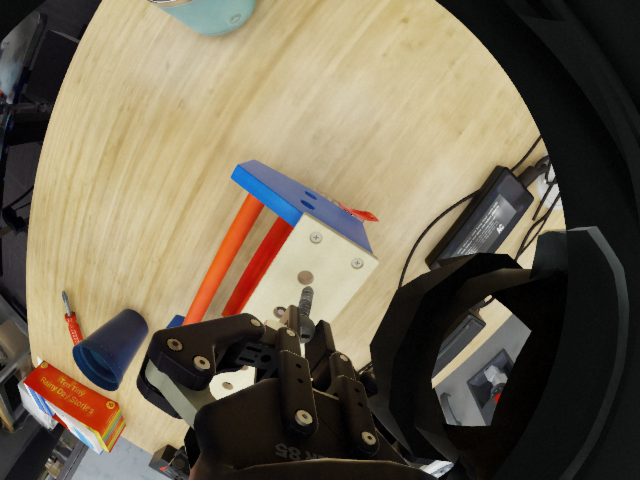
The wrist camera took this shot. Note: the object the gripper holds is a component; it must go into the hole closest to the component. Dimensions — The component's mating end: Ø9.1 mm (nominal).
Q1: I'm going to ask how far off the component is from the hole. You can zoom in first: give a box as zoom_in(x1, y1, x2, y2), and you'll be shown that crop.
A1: zoom_in(280, 240, 380, 340)
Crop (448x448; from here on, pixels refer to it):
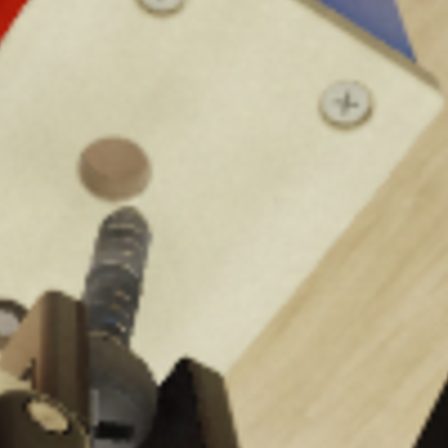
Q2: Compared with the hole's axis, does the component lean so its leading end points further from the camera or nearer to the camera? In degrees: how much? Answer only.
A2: nearer, 6.9 degrees
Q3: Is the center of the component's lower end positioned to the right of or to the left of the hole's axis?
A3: right
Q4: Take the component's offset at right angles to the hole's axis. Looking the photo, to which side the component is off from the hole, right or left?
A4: Right
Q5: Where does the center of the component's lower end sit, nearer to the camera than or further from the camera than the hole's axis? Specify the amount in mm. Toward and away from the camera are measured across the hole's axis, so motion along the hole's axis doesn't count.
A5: further, 4 mm
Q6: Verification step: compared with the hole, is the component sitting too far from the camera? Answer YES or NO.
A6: YES
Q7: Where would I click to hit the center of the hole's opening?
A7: (114, 170)
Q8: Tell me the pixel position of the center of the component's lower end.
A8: (128, 218)
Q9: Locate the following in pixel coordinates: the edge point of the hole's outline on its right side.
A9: (149, 176)
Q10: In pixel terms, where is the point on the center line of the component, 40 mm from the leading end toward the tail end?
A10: (92, 377)
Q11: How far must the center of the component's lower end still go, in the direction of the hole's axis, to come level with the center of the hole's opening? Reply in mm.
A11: 10 mm
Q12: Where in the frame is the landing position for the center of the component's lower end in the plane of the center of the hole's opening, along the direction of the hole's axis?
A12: (132, 191)
